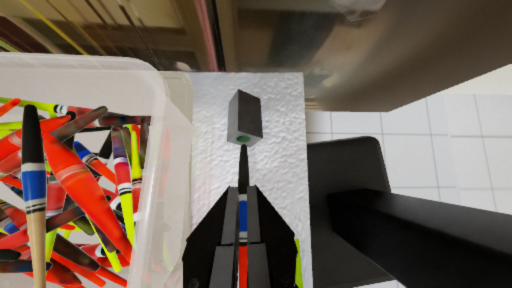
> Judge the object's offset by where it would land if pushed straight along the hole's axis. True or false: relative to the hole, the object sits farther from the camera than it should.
True
